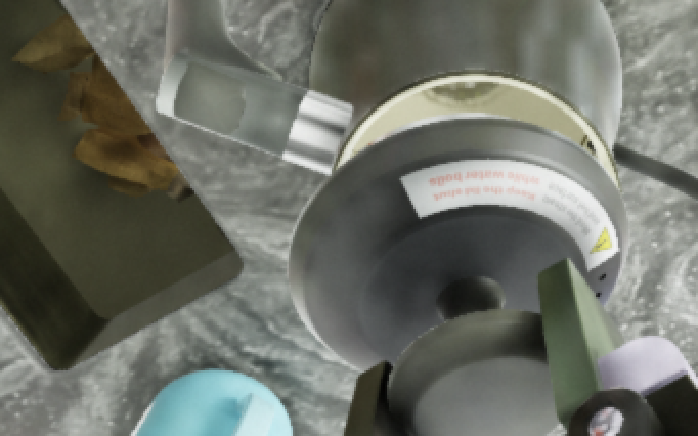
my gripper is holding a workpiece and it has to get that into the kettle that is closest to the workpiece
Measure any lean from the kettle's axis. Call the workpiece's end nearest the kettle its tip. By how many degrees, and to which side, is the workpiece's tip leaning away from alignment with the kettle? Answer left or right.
8 degrees, left
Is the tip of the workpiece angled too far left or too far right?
Too far left
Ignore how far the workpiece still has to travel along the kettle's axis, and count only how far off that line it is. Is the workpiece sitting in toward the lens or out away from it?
in
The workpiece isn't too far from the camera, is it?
No, it isn't.
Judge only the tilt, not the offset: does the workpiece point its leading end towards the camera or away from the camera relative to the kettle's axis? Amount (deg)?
16 degrees towards
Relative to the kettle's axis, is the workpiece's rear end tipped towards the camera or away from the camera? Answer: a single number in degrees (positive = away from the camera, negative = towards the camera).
16
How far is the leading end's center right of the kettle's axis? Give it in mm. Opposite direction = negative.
-5.1
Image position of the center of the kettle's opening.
[474, 215]
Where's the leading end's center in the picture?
[455, 228]
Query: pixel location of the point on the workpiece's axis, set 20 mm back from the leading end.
[468, 291]
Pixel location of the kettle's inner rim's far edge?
[478, 338]
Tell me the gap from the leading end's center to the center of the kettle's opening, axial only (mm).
14.1
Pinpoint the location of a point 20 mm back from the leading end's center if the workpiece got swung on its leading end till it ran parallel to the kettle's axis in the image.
[455, 272]
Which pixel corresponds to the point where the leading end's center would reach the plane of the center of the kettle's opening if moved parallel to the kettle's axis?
[455, 203]
